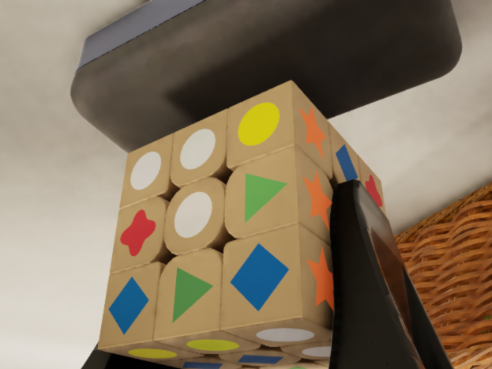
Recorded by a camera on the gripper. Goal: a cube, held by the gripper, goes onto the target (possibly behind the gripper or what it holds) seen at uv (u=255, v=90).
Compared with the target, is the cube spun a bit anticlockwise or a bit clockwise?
anticlockwise

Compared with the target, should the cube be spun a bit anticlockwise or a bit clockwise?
clockwise

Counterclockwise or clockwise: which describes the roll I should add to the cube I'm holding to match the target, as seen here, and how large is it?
Clockwise, 4.9°.

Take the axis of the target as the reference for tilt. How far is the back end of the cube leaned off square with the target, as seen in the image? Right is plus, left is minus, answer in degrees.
-2.6°

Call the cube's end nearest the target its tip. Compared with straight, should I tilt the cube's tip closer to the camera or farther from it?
Farther from the camera.

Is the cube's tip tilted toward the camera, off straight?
Yes.

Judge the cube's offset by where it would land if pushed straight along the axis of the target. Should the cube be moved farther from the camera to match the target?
No

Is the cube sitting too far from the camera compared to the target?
Yes
